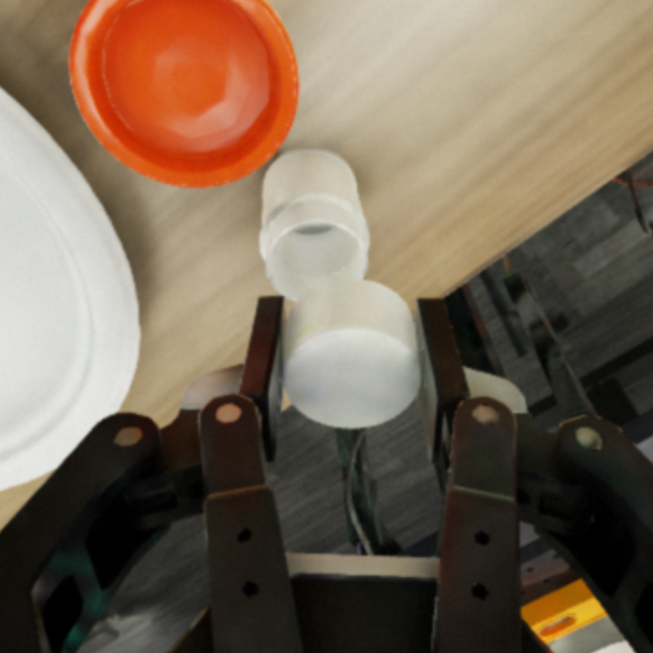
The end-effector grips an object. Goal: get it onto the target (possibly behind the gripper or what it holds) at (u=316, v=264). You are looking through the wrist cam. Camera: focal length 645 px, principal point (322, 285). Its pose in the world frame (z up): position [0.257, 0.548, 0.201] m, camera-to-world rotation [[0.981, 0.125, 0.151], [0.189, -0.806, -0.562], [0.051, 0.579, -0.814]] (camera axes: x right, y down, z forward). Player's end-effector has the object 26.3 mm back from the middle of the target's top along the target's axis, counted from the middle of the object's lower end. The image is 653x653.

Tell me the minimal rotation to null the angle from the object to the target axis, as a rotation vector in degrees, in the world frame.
[-2, 3, 0]
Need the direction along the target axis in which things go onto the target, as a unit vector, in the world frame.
[0.00, 0.00, -1.00]
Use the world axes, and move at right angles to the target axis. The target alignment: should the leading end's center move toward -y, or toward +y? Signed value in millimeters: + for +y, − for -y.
1.2
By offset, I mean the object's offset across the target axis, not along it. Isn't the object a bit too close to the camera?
No
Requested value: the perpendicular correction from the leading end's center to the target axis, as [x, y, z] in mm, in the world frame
[-7.7, 1.2, 0.0]
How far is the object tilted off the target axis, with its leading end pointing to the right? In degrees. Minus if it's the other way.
3.6
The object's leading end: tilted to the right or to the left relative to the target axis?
right
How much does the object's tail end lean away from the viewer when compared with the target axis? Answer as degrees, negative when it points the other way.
0.8
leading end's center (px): (349, 329)
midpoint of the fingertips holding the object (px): (349, 324)
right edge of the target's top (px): (368, 259)
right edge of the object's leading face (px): (413, 325)
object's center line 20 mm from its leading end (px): (351, 385)
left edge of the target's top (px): (264, 270)
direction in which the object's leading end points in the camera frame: [0.01, -0.60, 0.80]
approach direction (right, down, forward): [-0.05, -0.58, 0.81]
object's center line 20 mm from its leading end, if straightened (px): (357, 384)
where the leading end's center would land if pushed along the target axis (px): (342, 271)
